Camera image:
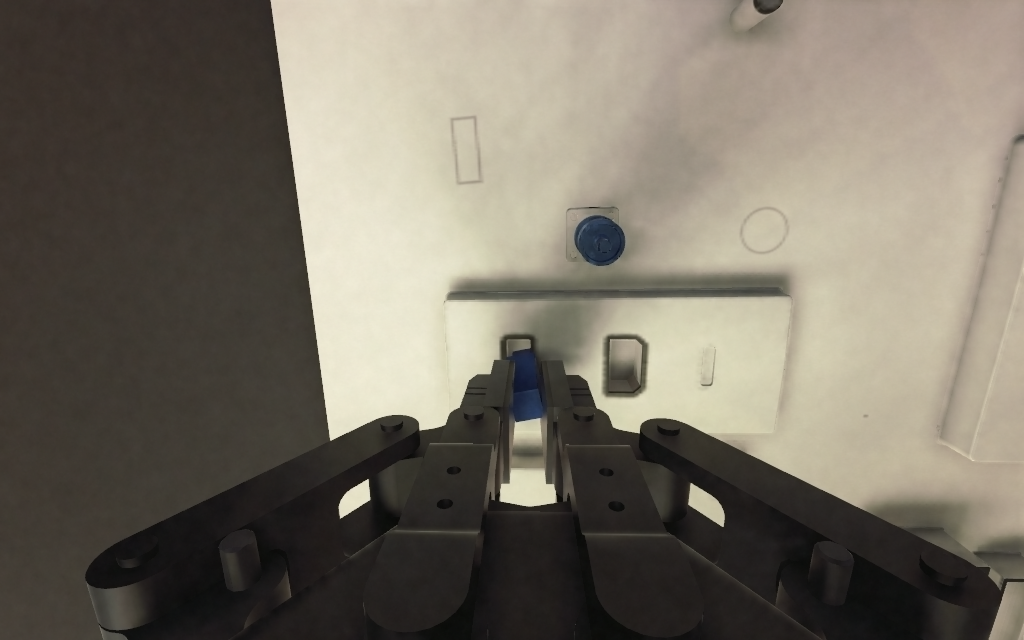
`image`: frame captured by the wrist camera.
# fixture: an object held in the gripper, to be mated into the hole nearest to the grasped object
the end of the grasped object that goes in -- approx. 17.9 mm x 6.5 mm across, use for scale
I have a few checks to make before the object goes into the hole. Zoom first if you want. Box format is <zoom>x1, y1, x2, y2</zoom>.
<zoom>460, 320, 590, 450</zoom>
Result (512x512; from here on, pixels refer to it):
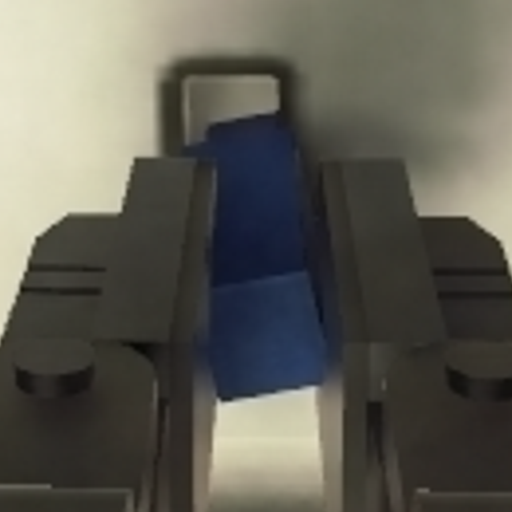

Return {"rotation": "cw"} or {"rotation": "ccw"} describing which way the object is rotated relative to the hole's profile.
{"rotation": "ccw"}

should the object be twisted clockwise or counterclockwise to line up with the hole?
clockwise

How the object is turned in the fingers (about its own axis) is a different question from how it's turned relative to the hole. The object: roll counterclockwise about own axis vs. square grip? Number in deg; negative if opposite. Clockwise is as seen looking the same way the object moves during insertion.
+13

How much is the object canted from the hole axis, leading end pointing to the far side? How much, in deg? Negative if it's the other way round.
+1

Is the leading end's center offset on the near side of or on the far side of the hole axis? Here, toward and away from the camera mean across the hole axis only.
Far side

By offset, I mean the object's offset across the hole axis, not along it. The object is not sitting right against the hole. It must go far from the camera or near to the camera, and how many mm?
Near to the camera, by 2 mm.
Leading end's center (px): [265, 208]
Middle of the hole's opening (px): [232, 184]
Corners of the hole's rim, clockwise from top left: [182, 79], [280, 79], [280, 286], [185, 285]

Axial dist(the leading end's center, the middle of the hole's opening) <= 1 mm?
Yes
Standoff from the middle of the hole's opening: 1 mm
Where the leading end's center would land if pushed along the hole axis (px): [265, 205]
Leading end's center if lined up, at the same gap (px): [232, 187]
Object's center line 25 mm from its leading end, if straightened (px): [261, 332]
